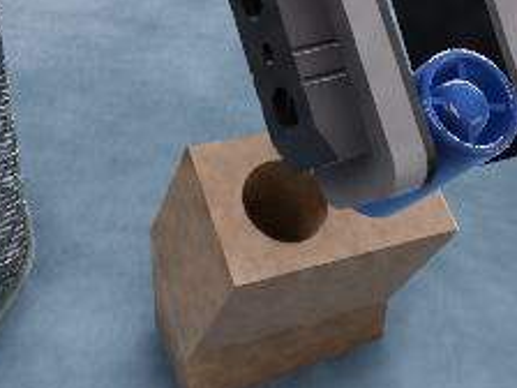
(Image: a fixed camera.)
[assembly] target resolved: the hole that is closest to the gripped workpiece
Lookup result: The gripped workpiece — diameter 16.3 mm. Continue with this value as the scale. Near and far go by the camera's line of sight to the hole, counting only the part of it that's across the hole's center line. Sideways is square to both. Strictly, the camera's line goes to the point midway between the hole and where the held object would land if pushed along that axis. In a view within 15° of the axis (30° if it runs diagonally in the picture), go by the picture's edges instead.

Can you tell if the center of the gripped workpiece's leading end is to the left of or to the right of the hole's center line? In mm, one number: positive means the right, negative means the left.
9.1
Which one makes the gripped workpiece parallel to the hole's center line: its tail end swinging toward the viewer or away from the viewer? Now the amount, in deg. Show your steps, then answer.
Leading end at [371, 168]
30 mm back along its center line: [471, 101]
If it were straight, that would be at [452, 62]
The difference has a component of 18.0 px toward the viewer
At about 5.31 px/mm, that's 18.0 / 5.31 = 3.4 mm
Its tail end leans asin(3.4 / 30) = 7° that way, so its leading end points away from the viewer
=> Away, 7°
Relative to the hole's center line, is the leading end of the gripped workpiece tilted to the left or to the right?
Left
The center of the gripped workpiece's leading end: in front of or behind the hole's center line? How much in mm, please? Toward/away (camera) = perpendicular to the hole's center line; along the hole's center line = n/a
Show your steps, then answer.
Leading end at [371, 168], hole at [285, 200]
Gap along the axis ≈ 31.8 mm
Pushed straight in, it lands at [309, 250]
Its miss has a component of 25.9 px toward the viewer
Scale that way ≈ 4.57 px/mm
Offset = 25.9 / 4.57 = 5.7 mm
=> In front, 5.7 mm
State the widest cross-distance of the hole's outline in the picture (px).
91 px
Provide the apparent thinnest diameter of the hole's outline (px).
77 px
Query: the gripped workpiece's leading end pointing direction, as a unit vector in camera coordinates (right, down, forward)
[-0.37, 0.42, 0.83]
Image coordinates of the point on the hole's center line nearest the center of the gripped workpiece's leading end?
[342, 113]
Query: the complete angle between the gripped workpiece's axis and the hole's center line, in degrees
11°
